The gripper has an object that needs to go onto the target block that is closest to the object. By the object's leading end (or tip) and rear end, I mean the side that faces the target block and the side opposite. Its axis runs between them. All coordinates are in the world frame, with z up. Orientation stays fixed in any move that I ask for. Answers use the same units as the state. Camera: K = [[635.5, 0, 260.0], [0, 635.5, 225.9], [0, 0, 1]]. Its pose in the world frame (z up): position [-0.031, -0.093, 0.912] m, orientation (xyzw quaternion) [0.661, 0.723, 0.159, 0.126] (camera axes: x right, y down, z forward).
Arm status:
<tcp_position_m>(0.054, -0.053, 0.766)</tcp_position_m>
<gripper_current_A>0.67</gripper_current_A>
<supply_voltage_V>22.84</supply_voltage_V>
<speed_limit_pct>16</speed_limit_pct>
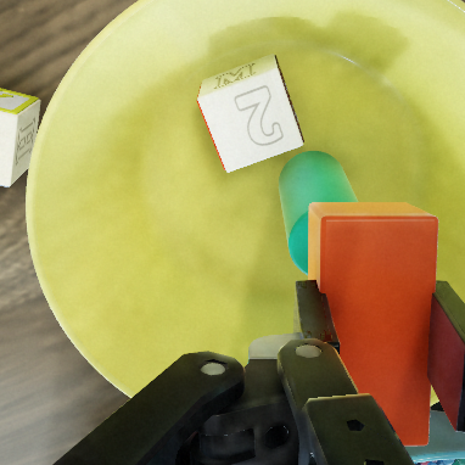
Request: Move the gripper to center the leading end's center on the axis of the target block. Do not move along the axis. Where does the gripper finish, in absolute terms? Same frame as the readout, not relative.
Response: (0.050, -0.057, 0.766)
